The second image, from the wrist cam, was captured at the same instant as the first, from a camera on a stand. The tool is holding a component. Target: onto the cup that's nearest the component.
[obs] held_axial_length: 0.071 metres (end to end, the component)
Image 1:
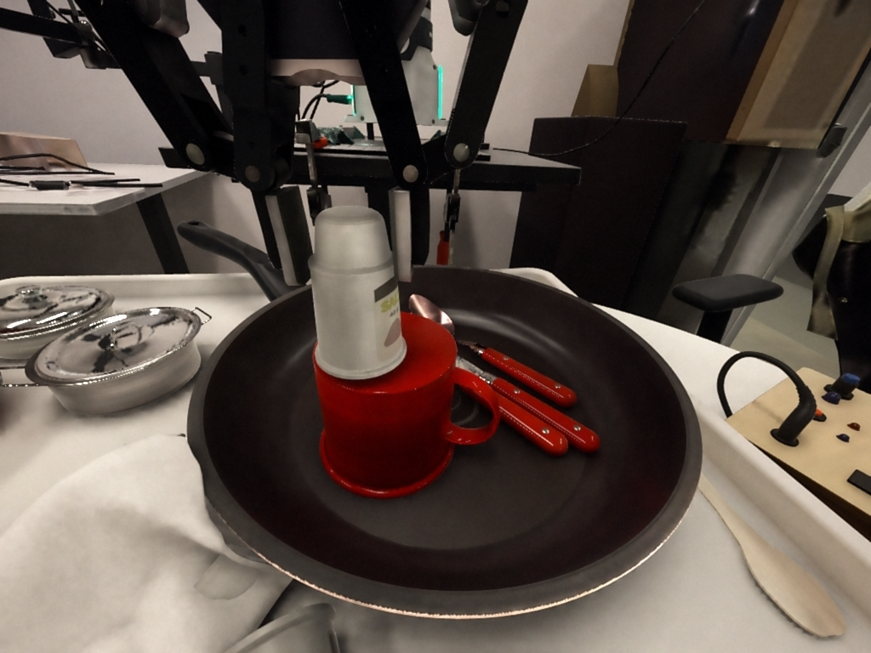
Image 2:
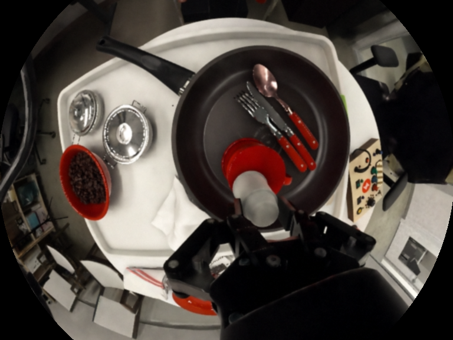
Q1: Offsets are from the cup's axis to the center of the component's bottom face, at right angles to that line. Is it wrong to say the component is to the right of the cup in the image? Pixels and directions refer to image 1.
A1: Yes
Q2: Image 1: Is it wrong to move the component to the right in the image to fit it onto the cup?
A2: No
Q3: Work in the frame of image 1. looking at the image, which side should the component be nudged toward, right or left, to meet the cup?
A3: right
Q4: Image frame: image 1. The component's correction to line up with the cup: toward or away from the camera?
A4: Away
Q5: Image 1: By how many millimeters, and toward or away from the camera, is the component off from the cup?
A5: 11.9 mm toward the camera.
